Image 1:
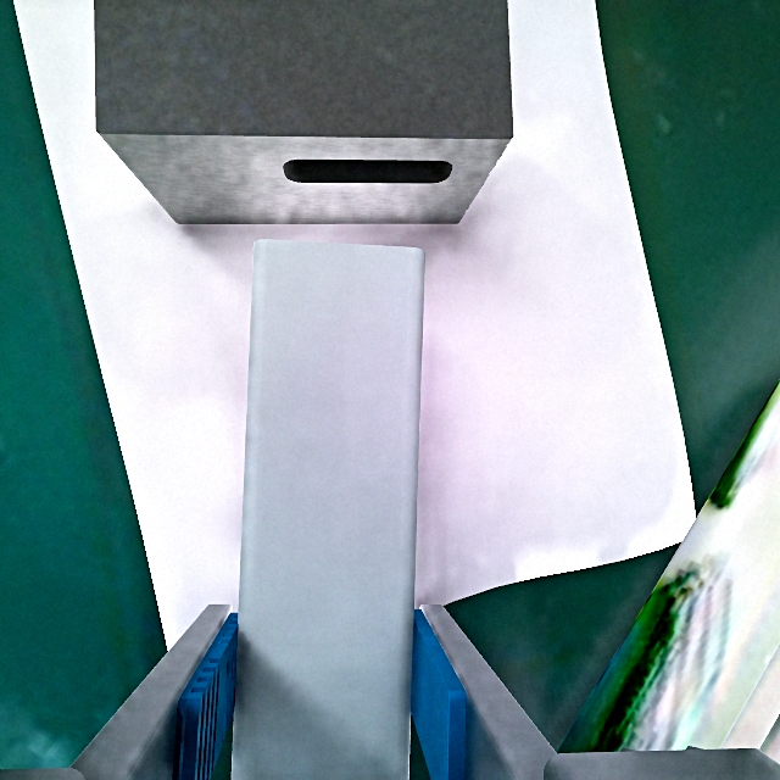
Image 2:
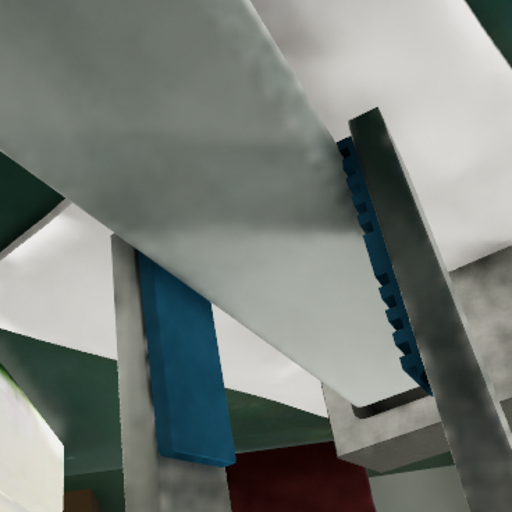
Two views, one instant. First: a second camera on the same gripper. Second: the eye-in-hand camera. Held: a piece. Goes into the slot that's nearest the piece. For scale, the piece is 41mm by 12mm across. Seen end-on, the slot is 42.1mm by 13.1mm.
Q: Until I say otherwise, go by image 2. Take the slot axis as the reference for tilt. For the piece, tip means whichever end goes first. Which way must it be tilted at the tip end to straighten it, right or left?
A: right
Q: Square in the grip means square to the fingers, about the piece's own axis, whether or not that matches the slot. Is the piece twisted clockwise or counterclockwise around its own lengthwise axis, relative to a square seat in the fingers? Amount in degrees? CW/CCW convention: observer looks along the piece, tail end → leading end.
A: counterclockwise, 2°
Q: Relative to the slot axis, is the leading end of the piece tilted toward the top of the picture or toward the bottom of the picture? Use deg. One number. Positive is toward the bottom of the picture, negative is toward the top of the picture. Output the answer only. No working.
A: 2
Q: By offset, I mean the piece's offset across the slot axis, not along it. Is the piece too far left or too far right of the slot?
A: right
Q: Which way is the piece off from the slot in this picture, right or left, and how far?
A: Right, 8.2 mm
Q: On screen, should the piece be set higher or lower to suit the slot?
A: higher
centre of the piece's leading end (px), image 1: (340, 250)
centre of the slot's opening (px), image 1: (368, 172)
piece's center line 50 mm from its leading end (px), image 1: (333, 457)
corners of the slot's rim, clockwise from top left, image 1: (281, 159), (456, 160), (445, 183), (286, 182)
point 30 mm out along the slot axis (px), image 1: (372, 290)
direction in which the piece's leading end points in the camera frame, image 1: [0.03, -1.00, 0.03]
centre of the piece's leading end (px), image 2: (403, 374)
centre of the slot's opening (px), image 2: (401, 387)
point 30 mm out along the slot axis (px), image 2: (370, 366)
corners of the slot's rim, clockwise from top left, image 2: (347, 390), (448, 352), (460, 384), (355, 422)
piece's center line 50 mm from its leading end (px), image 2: (351, 319)
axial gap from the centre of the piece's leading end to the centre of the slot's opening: 21.0 mm
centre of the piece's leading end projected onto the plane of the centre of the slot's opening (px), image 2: (422, 388)
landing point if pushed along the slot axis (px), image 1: (337, 165)
